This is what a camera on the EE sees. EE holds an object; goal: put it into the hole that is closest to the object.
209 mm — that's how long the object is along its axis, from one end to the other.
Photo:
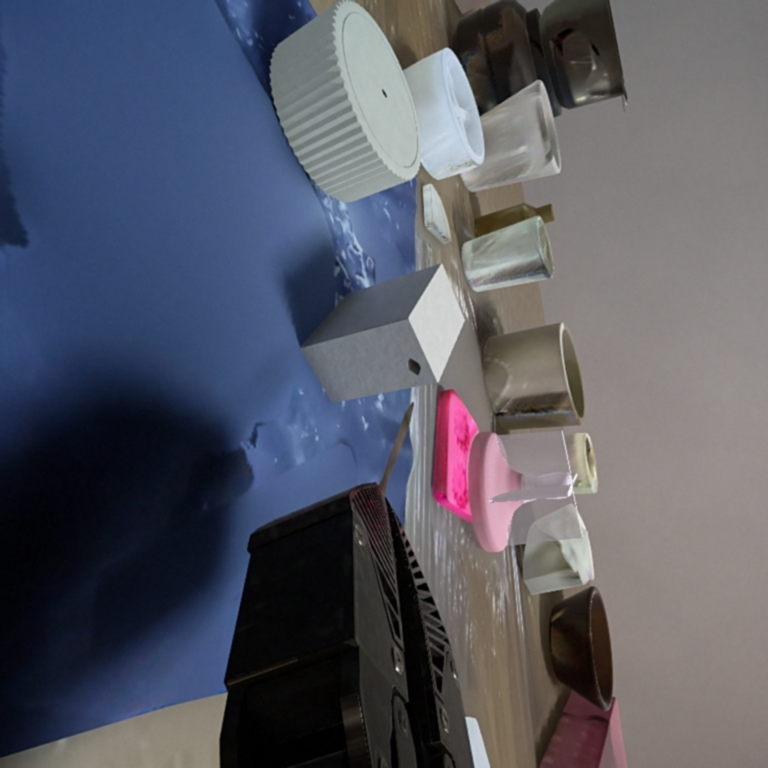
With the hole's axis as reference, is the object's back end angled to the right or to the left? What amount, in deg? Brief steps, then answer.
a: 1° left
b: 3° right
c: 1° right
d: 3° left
Leading end at (413, 402)
30 mm back along its center line: (394, 453)
If it were straight, that would be at (390, 451)
The difference has a component of 4.9 px to the right
At about 2.75 px/mm, that's 4.9 / 2.75 = 1.8 mm
Its back end leans asin(1.8 / 30) = 3° that way, so its leading end points to the left
Answer: b
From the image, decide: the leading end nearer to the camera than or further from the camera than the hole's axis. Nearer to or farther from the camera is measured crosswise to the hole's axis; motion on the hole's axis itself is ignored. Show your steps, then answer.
Leading end at (413, 402), hole at (414, 366)
Gap along the axis ≈ 17.0 mm
Pushed straight in, it lands at (424, 379)
Its miss has a component of 6.6 px further from the camera
Scale that way ≈ 1.82 px/mm
Offset = 6.6 / 1.82 = 3.6 mm
Answer: Further
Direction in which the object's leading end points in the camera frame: [0.27, -0.60, 0.76]
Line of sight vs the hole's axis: 38°
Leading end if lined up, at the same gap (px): (402, 389)
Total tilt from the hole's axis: 3°
